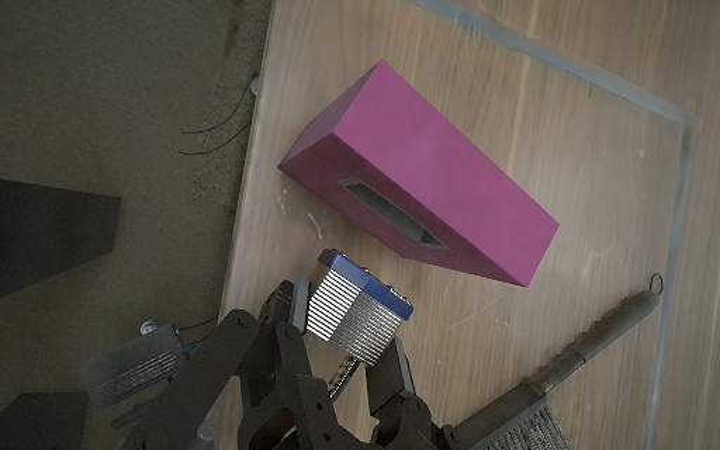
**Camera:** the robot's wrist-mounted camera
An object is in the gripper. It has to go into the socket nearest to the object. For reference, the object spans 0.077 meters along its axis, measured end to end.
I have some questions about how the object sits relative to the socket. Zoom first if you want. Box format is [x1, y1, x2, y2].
[330, 80, 670, 420]
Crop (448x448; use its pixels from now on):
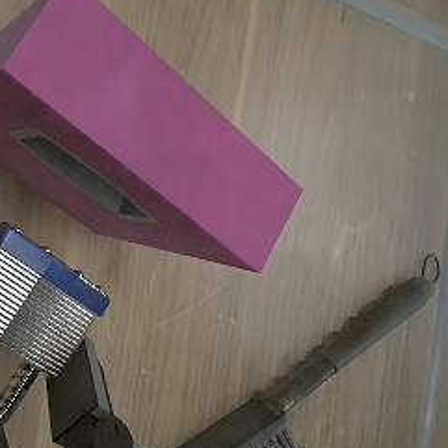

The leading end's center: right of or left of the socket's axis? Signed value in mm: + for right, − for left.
6.0

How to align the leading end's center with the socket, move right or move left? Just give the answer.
left

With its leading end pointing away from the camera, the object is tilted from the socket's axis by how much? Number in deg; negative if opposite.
-0.7
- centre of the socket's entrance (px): x=84, y=178
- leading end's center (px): x=55, y=254
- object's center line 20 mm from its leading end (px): x=26, y=299
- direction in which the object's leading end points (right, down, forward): [0.55, -0.82, 0.16]
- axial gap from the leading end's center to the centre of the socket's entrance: 31.7 mm
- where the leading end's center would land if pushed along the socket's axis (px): x=97, y=186
